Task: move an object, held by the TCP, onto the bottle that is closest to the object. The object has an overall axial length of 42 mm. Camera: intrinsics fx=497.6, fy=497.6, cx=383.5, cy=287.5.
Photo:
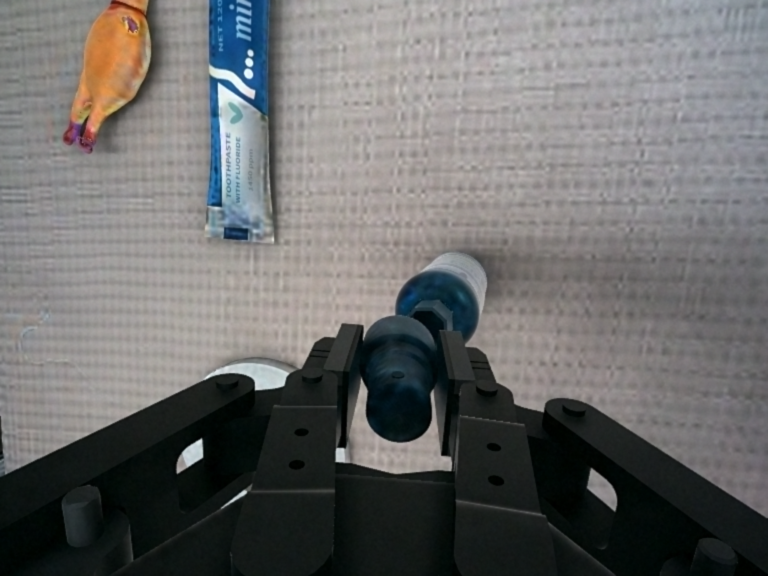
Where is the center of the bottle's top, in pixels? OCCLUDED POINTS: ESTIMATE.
(424, 330)
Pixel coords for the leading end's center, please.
(399, 348)
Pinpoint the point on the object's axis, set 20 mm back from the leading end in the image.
(397, 375)
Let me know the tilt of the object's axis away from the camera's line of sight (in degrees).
23
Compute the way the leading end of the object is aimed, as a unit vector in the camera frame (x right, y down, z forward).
[0.06, -0.28, 0.96]
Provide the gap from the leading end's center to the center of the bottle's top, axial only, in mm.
29.1
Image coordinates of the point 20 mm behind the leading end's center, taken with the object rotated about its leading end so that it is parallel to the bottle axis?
(385, 366)
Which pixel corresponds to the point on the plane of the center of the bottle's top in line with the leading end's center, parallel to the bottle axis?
(414, 328)
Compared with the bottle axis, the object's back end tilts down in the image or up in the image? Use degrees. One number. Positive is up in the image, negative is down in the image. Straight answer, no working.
-8
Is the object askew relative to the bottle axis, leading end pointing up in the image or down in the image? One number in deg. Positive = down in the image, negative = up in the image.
-8
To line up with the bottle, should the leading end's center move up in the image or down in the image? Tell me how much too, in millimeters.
0.4 mm down
